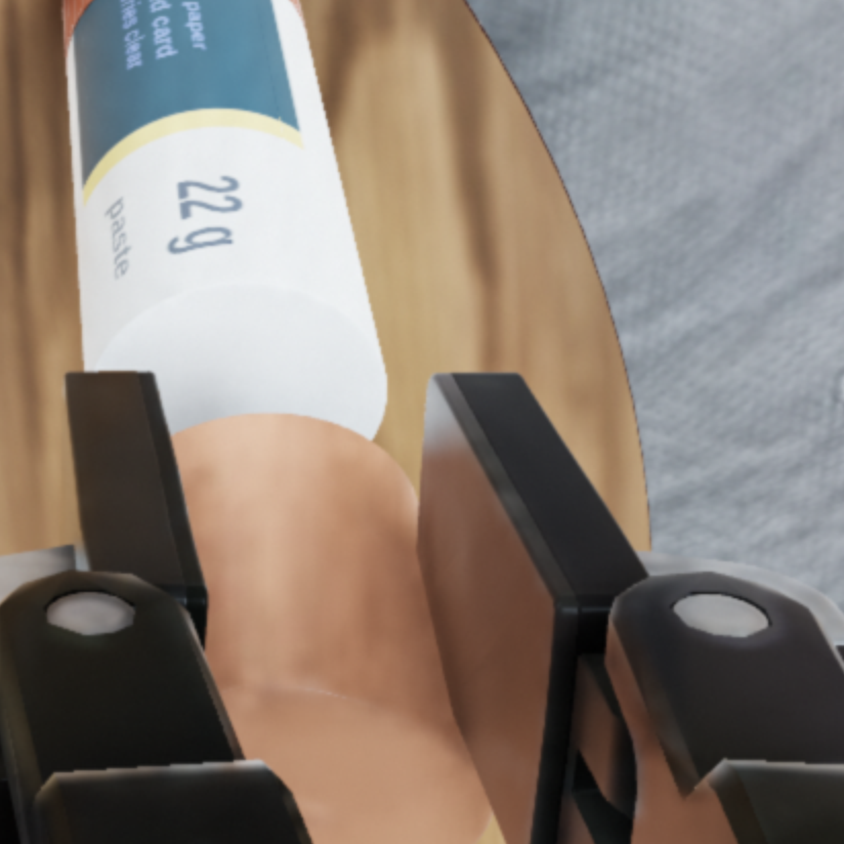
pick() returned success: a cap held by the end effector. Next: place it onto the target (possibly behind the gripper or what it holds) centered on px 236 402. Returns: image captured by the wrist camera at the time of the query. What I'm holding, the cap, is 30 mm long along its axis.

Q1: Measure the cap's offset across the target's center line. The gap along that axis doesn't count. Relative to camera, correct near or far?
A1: Near

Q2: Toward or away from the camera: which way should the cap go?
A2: Toward the camera

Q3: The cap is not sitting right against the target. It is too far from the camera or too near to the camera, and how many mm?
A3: Too far from the camera, by 1.9 mm.
